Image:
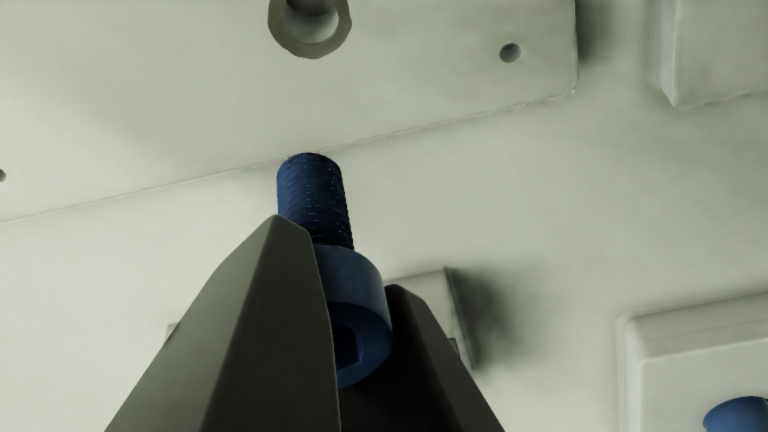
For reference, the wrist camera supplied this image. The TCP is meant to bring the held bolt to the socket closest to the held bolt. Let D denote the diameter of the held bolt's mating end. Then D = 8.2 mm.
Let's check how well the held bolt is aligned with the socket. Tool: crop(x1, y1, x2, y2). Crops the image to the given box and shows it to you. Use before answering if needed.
crop(150, 0, 530, 380)
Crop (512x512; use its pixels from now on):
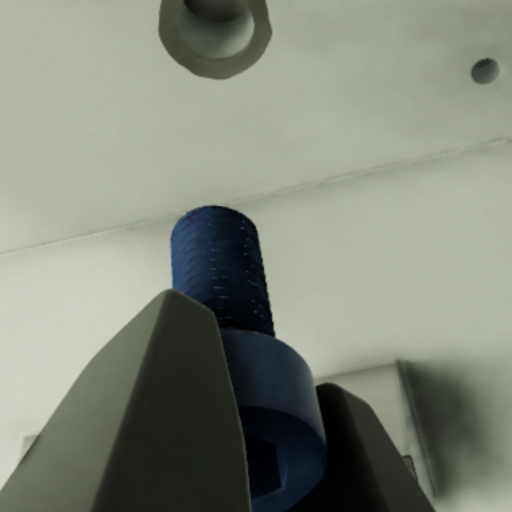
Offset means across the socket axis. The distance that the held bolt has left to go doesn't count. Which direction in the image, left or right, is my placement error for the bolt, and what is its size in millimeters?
Right, 1 mm
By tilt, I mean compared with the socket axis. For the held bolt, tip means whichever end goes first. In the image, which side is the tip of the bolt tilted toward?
Left
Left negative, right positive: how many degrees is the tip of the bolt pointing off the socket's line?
-5°
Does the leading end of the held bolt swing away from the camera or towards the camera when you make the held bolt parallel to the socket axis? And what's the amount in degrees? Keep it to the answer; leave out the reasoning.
towards, 4 degrees
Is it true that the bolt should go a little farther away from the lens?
No
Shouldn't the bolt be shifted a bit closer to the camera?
Yes
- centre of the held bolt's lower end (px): [214, 239]
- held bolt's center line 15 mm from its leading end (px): [225, 345]
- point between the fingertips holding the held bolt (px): [208, 375]
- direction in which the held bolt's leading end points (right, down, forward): [-0.14, -0.62, 0.77]
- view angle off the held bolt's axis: 35 degrees
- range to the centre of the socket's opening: 11.1 cm
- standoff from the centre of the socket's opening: 30 mm
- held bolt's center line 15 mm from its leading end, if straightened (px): [208, 353]
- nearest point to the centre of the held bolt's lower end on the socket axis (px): [203, 180]
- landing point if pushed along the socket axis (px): [222, 79]
